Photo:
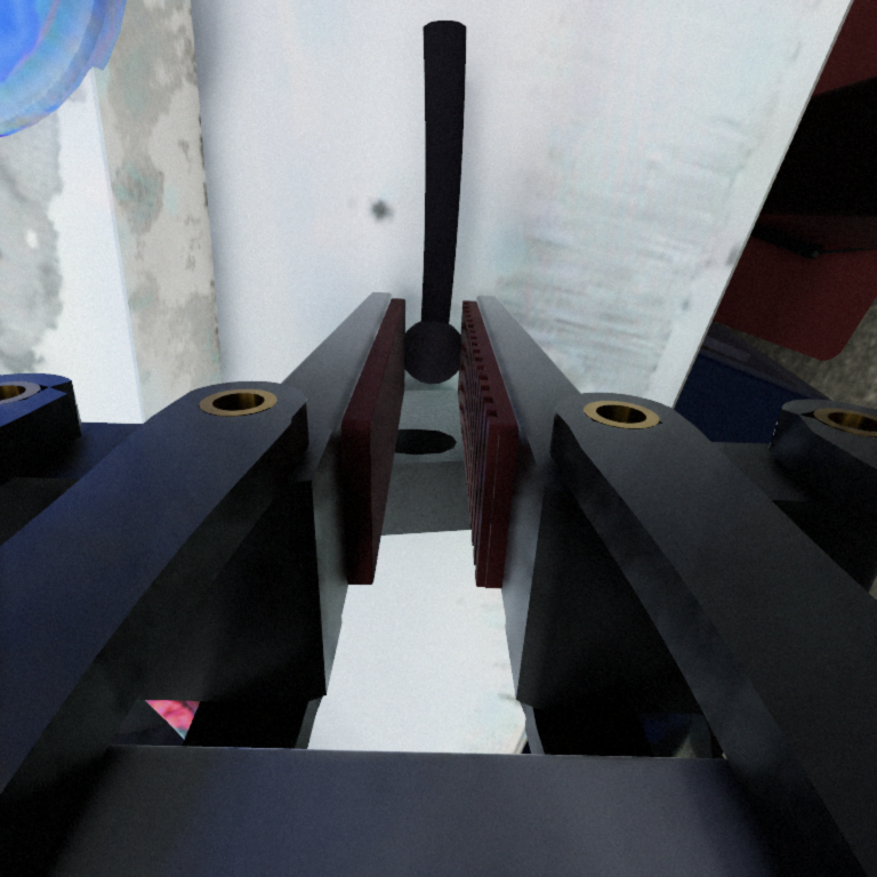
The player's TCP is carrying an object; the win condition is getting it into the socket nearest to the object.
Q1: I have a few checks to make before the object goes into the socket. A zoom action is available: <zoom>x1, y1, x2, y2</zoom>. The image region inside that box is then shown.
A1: <zoom>170, 40, 620, 490</zoom>
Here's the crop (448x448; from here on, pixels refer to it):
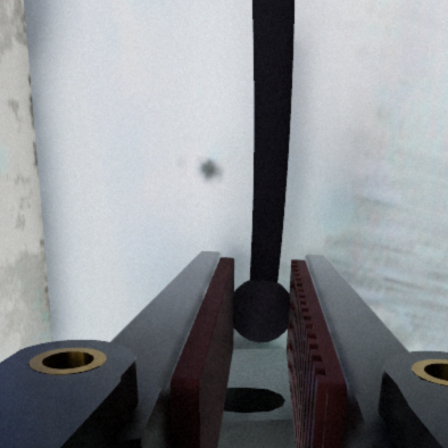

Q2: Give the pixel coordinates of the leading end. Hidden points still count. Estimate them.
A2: (260, 342)

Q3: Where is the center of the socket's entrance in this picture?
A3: (244, 399)

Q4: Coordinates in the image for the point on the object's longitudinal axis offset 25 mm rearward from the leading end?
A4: (263, 227)

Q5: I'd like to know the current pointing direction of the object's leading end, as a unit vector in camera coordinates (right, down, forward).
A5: [-0.03, 0.93, 0.35]

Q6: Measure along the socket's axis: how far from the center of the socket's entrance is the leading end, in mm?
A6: 13.3 mm

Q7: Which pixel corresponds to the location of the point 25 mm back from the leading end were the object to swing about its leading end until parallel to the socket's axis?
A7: (262, 228)

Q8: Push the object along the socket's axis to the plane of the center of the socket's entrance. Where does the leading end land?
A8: (259, 396)

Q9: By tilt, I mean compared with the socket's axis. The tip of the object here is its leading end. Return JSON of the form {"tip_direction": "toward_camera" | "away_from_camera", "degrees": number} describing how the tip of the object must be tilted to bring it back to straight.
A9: {"tip_direction": "away_from_camera", "degrees": 2}

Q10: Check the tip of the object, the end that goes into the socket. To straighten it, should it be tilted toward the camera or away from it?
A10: Away from it

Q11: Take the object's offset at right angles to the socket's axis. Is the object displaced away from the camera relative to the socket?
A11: Yes

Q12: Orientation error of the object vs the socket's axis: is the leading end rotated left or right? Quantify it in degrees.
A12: 0 degrees

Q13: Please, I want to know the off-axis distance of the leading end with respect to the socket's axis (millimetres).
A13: 4.1
